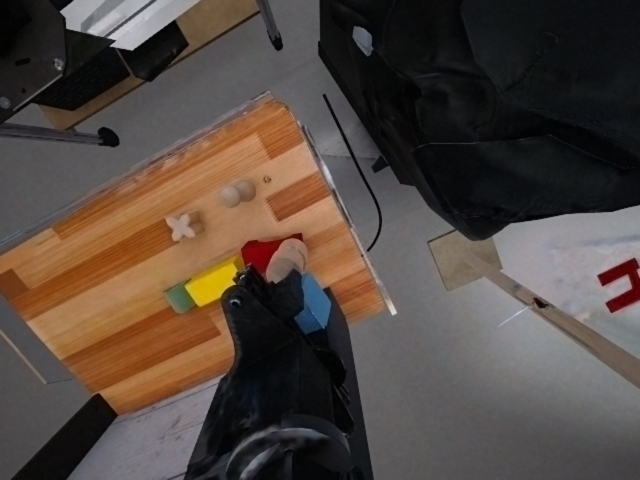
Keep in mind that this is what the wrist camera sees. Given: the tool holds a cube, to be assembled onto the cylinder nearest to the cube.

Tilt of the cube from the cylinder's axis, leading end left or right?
Right

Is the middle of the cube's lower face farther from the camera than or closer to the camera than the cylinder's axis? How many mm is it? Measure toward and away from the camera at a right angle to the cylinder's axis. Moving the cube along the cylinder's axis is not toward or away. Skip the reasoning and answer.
0.8 mm farther

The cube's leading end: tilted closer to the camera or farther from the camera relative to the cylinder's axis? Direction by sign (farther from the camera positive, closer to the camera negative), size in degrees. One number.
-11.2
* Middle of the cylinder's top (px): (283, 274)
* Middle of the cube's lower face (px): (303, 294)
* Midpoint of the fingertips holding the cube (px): (299, 301)
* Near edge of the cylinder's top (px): (287, 258)
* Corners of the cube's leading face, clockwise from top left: (276, 285), (308, 270), (331, 302), (298, 316)
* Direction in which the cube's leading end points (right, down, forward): [0.16, -0.41, 0.90]
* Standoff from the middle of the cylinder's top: 24.2 mm
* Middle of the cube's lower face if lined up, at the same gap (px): (279, 287)
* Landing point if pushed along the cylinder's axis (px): (305, 280)
